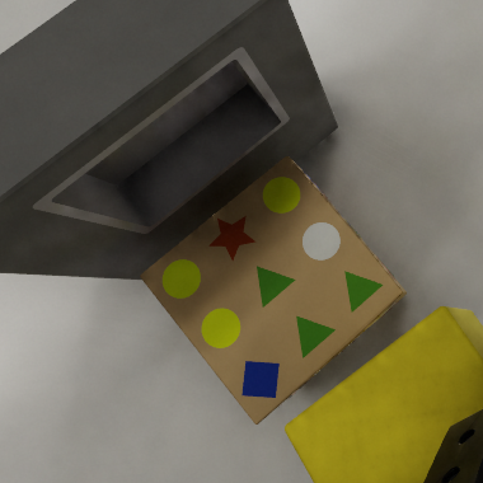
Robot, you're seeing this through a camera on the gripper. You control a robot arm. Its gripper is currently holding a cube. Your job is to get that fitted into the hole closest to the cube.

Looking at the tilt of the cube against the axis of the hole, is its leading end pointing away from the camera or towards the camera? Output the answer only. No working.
away
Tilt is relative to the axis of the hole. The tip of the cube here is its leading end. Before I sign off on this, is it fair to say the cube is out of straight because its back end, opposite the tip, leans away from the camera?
No
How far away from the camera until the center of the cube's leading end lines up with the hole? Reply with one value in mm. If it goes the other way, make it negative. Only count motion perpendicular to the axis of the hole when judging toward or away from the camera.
-17.4
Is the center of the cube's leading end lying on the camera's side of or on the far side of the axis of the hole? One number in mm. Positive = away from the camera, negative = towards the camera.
17.4
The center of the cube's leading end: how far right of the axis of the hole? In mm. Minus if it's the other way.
6.5
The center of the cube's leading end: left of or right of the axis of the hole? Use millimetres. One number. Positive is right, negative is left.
6.5
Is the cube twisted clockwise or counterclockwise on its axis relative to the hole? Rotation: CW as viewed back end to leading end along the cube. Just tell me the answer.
counterclockwise
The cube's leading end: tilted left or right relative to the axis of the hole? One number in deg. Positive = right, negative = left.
6.7
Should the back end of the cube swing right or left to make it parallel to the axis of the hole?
right
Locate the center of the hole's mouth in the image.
(186, 154)
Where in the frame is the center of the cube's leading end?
(388, 359)
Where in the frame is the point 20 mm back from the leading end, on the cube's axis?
(430, 422)
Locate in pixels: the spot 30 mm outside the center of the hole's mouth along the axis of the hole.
(257, 240)
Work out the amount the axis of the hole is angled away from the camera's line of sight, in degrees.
67.1 deg
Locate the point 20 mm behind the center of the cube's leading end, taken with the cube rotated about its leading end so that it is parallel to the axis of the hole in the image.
(435, 416)
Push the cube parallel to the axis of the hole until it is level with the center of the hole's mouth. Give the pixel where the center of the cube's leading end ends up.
(221, 158)
